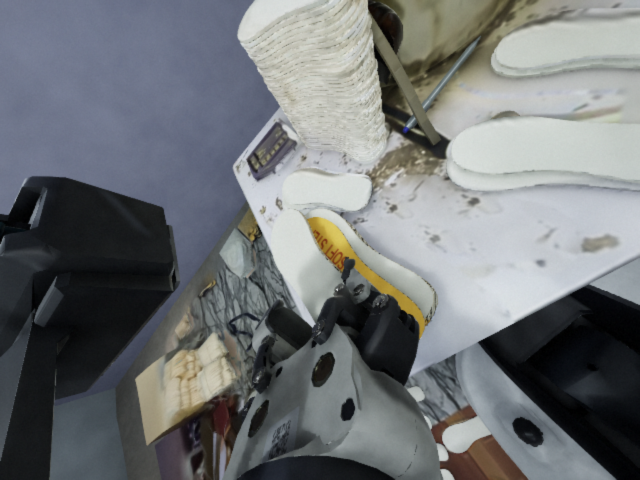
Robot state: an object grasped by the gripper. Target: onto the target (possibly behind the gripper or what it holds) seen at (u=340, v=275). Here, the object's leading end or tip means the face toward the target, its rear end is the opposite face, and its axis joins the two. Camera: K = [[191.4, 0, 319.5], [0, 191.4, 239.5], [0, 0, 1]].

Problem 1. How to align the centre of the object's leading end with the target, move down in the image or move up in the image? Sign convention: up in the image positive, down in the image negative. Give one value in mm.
-4.0
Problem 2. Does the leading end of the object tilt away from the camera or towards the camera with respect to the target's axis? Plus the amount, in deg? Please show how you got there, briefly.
Leading end at (304, 265)
10 mm back along its center line: (297, 264)
If it were straight, that would be at (299, 264)
The difference has a component of 2.0 px away from the camera
At about 0.73 px/mm, that's 2.0 / 0.73 = 2.7 mm
Its rear end leans asin(2.7 / 10) = 16° that way, so its leading end points towards the camera
Answer: towards, 16°
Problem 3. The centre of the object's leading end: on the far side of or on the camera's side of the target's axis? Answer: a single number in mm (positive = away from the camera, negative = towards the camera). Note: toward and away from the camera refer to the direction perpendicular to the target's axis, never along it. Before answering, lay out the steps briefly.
Leading end at (304, 265), target at (340, 275)
Gap along the axis ≈ 32.3 mm
Pushed straight on, it lands at (319, 268)
Its miss has a component of 22.1 px away from the camera
Scale that way ≈ 0.72 px/mm
Offset = 22.1 / 0.72 = 30.7 mm
Answer: 30.7
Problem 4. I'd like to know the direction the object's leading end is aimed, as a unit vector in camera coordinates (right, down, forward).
[0.72, 0.21, 0.66]
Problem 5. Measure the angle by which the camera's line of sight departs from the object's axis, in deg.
51°
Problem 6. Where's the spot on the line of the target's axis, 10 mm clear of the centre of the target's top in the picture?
(337, 274)
